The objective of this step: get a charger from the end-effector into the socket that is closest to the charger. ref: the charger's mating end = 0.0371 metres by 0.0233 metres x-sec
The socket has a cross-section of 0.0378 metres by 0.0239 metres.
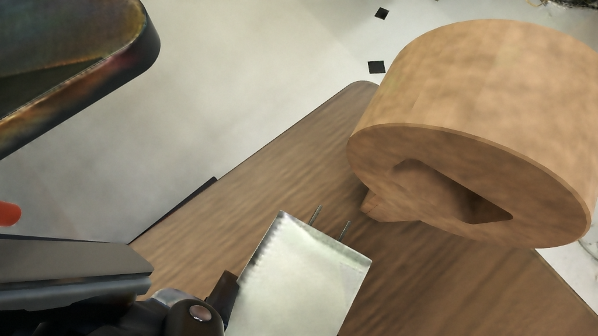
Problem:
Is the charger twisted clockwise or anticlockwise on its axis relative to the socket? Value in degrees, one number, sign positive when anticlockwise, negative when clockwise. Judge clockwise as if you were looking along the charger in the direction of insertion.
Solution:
1
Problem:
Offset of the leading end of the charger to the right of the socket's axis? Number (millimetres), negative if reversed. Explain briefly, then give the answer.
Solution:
Leading end at (334, 213), socket at (442, 193)
Gap along the axis ≈ 21.1 mm
Pushed straight in, it lands at (358, 168)
Its miss has a component of 86.1 px to the left
Scale that way ≈ 2.81 px/mm
Offset = 86.1 / 2.81 = 30.6 mm
So: -30.6
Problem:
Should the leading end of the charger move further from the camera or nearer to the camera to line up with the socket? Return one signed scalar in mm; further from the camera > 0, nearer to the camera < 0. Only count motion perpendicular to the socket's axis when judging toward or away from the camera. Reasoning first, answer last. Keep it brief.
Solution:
Leading end at (334, 213), socket at (442, 193)
Gap along the axis ≈ 21.1 mm
Pushed straight in, it lands at (358, 168)
Its miss has a component of 10.5 px further from the camera
Scale that way ≈ 1.07 px/mm
Offset = 10.5 / 1.07 = 9.8 mm
So: -9.8
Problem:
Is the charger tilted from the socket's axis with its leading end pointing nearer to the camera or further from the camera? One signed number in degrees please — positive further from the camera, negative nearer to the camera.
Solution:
-4
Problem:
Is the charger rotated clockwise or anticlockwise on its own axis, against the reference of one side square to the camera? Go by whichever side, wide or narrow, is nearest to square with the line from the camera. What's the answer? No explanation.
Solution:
clockwise
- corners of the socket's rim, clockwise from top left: (381, 174), (411, 155), (519, 218), (467, 225)
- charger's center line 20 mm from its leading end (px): (308, 260)
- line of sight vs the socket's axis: 66°
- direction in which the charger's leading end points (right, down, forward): [0.50, -0.84, 0.21]
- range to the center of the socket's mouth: 11.5 cm
